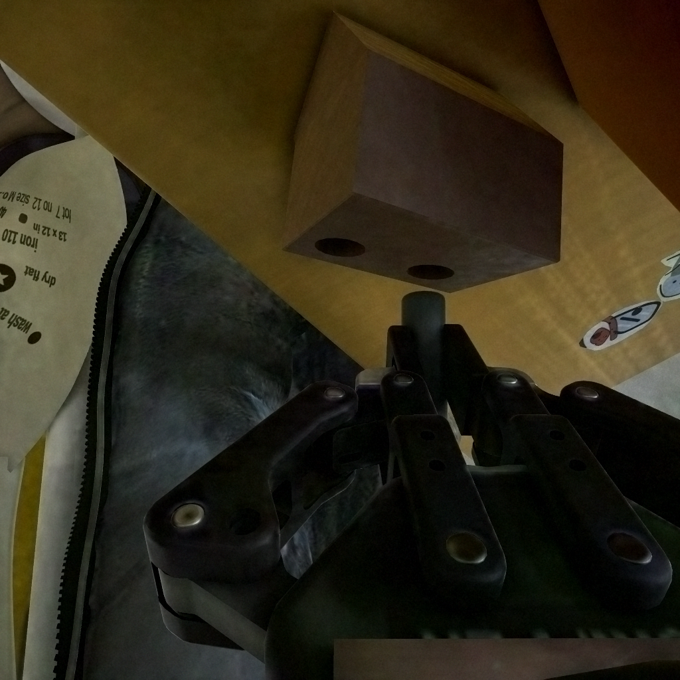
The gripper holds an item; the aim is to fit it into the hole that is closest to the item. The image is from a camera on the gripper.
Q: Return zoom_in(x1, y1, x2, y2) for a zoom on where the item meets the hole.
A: zoom_in(350, 240, 520, 410)
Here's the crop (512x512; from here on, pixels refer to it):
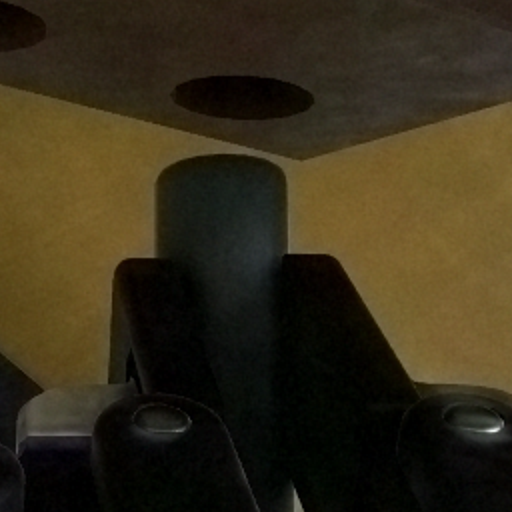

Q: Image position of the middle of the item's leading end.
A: (220, 170)

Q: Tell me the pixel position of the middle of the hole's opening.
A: (241, 98)

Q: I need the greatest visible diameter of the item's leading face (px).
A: 133

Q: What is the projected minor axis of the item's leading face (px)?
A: 40

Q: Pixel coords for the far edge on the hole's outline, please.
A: (239, 119)

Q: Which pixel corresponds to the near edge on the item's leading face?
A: (221, 149)

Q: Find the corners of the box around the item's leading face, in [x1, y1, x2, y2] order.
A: [154, 149, 287, 189]

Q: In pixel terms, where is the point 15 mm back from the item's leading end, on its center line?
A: (222, 290)

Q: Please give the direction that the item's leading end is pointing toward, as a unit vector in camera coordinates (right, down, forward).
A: [0.03, -0.98, 0.22]

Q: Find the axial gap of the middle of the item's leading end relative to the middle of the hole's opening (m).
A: 0.0092

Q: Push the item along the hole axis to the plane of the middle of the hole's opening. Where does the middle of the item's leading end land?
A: (226, 97)

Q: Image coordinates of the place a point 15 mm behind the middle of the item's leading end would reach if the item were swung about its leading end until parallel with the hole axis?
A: (211, 291)

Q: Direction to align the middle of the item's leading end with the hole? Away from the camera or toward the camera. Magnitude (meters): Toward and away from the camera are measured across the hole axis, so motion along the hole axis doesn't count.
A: 0.0003 m away

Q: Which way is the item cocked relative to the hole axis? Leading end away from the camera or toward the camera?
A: Away

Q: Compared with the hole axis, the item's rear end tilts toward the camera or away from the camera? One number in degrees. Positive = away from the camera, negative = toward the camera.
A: -2.7

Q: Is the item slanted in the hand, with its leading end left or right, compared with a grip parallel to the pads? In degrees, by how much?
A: 1.3 deg right

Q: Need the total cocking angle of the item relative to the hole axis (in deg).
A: 5.5

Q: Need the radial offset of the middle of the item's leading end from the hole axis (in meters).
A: 0.0019
